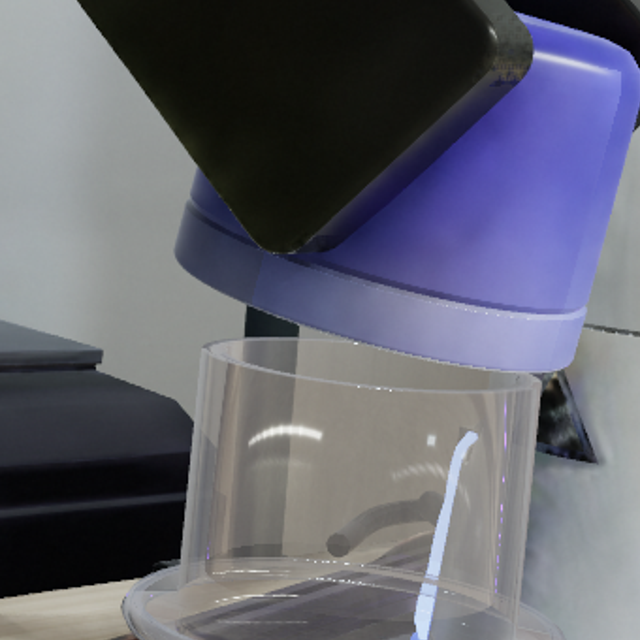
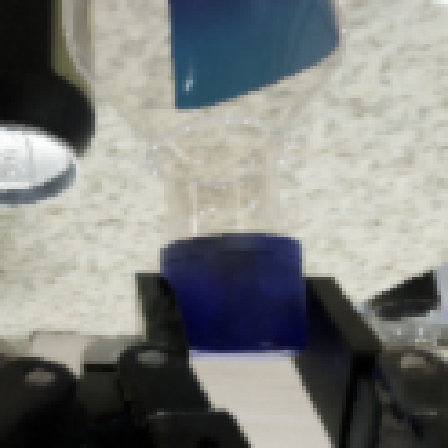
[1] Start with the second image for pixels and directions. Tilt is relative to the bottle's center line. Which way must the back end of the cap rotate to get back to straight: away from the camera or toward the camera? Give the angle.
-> Toward the camera, 10°

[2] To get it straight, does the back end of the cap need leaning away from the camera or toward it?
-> Toward the camera

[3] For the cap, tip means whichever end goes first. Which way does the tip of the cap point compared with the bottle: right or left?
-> Right
